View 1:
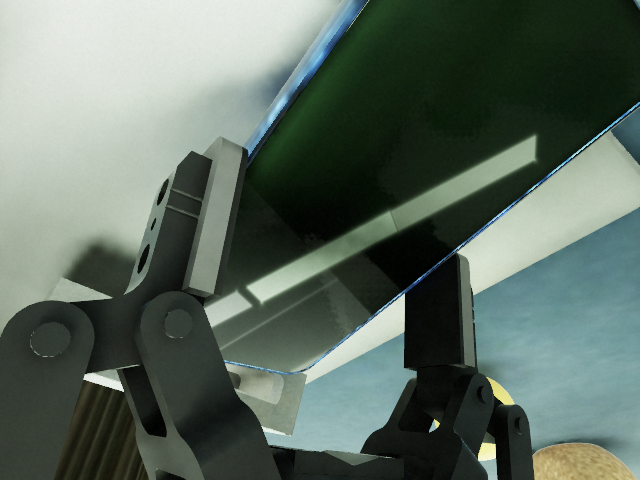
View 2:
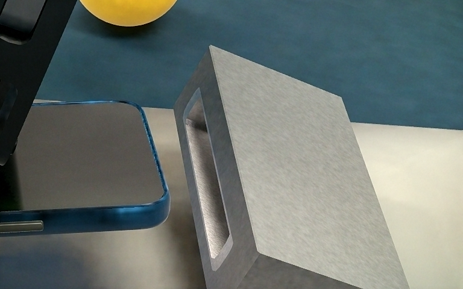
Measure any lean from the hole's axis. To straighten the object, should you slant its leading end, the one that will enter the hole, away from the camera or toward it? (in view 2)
away
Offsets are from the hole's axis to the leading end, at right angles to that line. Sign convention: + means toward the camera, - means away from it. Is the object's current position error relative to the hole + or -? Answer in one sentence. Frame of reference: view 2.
The error is -.
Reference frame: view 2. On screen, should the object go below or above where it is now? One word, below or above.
above
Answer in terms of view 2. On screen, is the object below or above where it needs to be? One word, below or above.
below
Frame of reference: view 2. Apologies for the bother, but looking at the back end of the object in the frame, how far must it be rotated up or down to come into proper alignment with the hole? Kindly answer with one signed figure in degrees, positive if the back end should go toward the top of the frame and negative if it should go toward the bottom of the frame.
+22°
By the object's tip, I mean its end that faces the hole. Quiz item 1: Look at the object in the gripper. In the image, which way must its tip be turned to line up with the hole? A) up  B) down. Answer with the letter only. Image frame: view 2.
B
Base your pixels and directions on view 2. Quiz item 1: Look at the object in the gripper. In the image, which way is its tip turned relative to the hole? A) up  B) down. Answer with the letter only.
A
